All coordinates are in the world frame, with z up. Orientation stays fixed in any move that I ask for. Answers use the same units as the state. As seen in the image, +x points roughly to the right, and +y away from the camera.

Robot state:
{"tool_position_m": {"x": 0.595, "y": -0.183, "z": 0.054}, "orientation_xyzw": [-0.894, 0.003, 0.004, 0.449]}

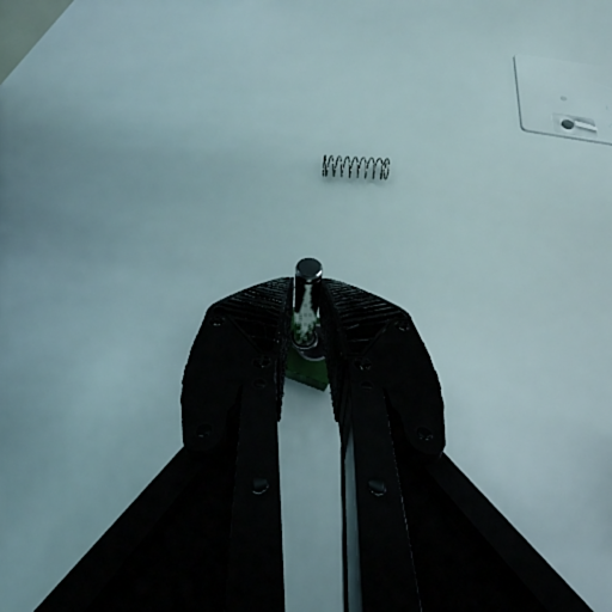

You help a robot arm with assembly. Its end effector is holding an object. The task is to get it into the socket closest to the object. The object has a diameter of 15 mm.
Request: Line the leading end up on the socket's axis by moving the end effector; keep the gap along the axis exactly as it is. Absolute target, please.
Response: {"x": 0.601, "y": -0.183, "z": 0.054}
